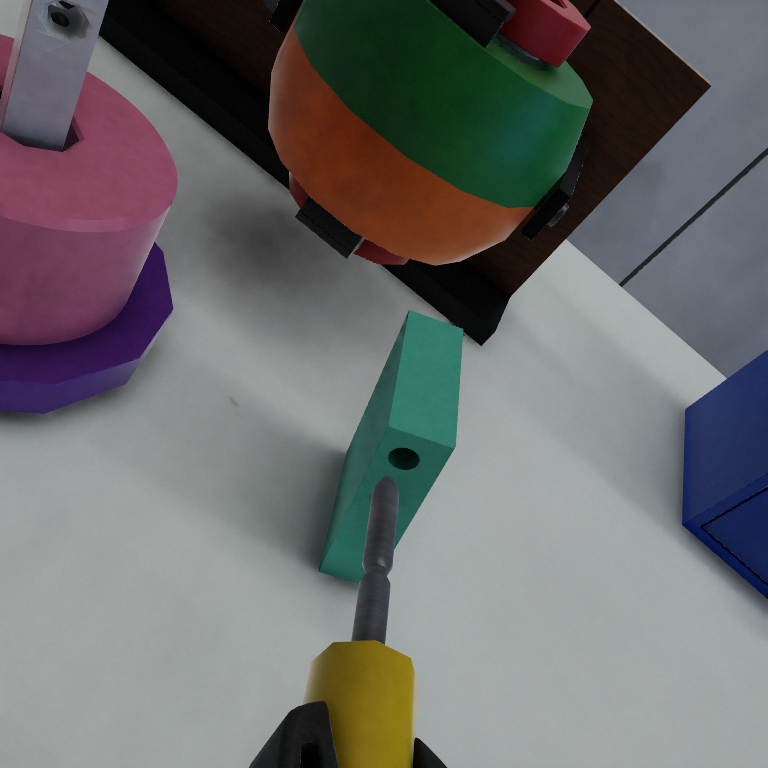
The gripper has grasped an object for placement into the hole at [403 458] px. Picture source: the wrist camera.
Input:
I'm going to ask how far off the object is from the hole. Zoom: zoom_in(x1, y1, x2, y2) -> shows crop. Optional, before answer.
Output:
zoom_in(200, 350, 490, 640)
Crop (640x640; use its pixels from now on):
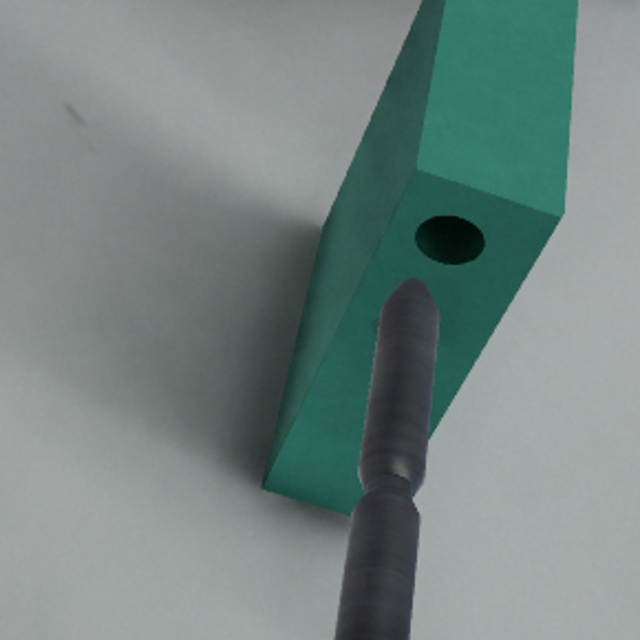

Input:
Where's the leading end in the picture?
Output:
[413, 289]

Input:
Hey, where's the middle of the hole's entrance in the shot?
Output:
[449, 240]

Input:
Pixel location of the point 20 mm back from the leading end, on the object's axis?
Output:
[395, 436]

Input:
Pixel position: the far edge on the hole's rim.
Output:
[446, 264]

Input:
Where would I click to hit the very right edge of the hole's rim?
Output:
[484, 245]

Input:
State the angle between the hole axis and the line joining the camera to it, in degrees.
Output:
46°

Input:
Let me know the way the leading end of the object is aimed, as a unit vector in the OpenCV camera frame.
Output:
[0.08, -0.55, 0.83]

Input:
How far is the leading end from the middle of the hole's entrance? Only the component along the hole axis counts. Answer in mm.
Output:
17 mm

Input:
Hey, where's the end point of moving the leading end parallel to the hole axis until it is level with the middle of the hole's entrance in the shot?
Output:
[431, 177]

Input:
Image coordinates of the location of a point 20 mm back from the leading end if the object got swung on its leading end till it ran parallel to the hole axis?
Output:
[386, 450]

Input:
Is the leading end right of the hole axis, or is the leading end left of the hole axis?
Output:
Left

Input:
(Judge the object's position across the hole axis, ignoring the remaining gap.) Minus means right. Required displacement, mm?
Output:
-3 mm

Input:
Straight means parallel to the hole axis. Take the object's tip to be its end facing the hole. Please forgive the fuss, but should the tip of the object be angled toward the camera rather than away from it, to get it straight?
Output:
Yes

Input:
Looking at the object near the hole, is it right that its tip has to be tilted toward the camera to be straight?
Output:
Yes

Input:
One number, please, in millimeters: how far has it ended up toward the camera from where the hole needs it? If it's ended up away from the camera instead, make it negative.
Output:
+10 mm

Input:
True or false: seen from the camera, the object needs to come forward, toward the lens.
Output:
False

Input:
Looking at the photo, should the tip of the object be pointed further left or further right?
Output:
It should be pointed further right.
